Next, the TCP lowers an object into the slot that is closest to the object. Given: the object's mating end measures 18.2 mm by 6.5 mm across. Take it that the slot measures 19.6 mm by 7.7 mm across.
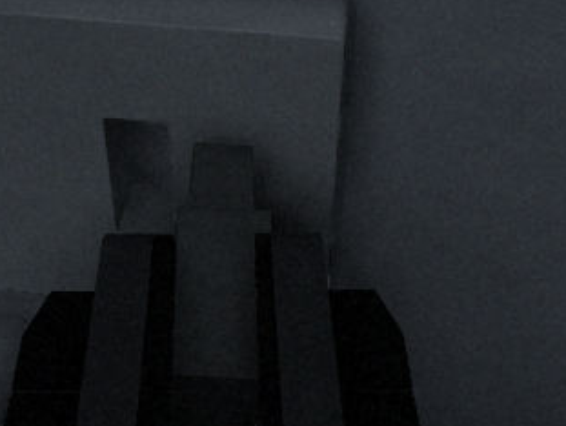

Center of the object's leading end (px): (216, 198)
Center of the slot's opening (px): (141, 181)
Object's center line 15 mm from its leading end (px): (214, 309)
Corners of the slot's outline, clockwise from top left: (102, 118), (168, 124), (176, 239), (116, 233)
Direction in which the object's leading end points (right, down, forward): [0.01, -0.62, 0.79]
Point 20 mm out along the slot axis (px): (100, 324)
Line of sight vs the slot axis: 48°
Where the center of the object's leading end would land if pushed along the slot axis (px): (218, 188)
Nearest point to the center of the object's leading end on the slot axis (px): (138, 191)
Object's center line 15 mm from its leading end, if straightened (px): (194, 306)
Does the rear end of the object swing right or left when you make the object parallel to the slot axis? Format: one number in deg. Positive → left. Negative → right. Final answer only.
+8
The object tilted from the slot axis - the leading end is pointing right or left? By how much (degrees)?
8° left
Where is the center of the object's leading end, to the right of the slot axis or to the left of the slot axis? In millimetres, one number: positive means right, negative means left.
+9
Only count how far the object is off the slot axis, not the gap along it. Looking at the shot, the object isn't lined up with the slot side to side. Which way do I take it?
Left
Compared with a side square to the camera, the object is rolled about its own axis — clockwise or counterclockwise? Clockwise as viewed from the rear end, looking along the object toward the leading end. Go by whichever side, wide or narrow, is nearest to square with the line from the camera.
Clockwise
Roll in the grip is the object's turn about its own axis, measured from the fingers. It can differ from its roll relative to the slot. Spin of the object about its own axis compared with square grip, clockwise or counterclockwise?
Clockwise
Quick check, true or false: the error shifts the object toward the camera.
True
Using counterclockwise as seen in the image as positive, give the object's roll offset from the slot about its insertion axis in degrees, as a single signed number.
-7
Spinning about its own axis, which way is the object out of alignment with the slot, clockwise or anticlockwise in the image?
It's out clockwise.
